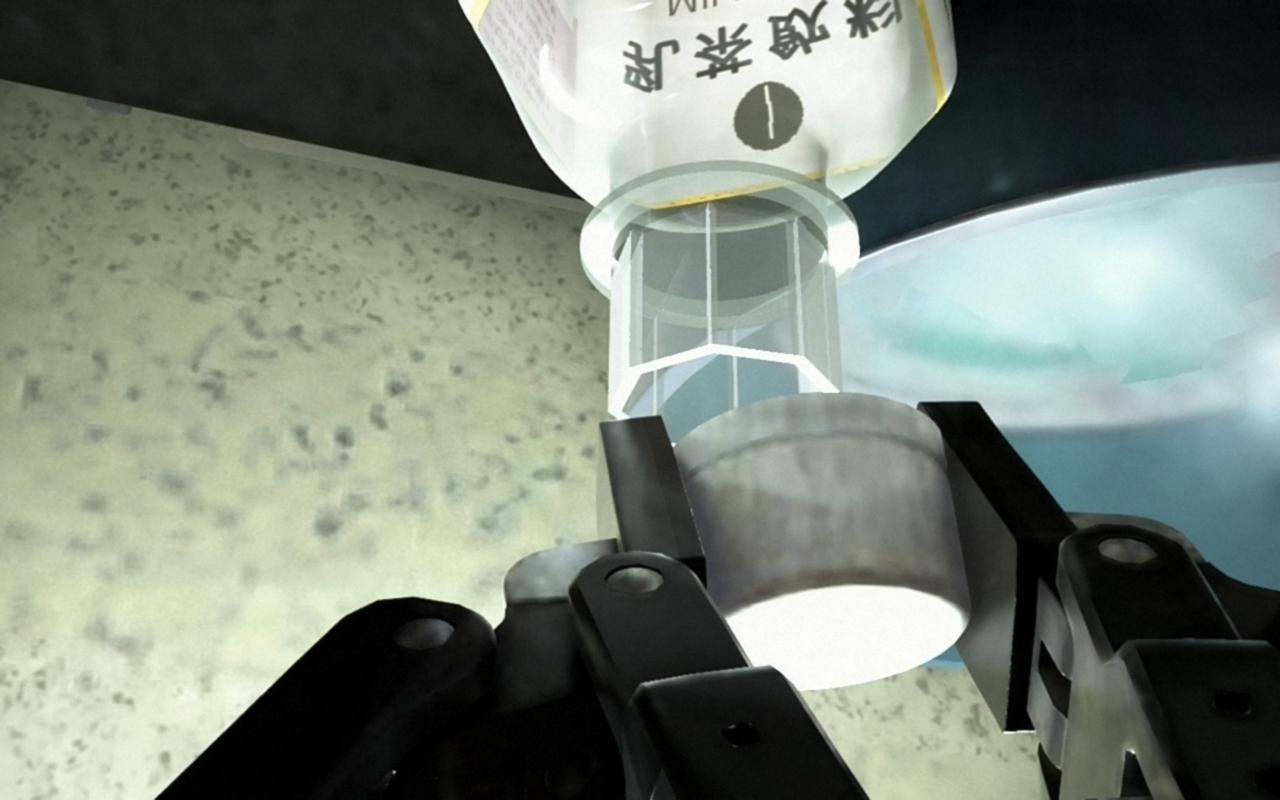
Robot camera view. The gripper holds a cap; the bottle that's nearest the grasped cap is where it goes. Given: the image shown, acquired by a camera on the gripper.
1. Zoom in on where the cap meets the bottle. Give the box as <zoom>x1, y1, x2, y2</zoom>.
<zoom>540, 100, 1220, 780</zoom>
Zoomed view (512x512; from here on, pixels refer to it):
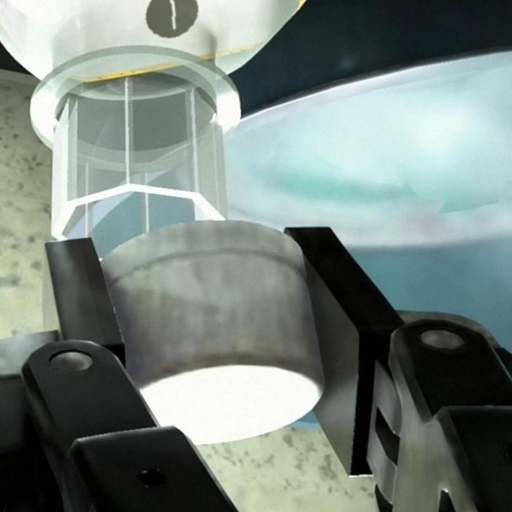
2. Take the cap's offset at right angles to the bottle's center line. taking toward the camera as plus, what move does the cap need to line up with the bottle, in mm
+3.1 mm
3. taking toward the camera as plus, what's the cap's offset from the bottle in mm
-3.1 mm
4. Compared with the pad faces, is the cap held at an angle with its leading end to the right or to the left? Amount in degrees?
1° right
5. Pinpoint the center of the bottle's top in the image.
(139, 229)
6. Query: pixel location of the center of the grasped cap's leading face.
(196, 270)
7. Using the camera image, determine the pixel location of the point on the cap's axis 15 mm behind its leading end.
(209, 363)
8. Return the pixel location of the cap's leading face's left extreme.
(90, 281)
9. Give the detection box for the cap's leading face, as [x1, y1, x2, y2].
[90, 218, 302, 315]
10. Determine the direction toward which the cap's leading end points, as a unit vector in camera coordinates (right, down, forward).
[-0.08, -0.87, 0.49]
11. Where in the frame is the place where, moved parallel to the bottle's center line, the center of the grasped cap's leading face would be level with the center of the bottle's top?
(194, 237)
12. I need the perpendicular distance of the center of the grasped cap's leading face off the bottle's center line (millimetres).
8.9
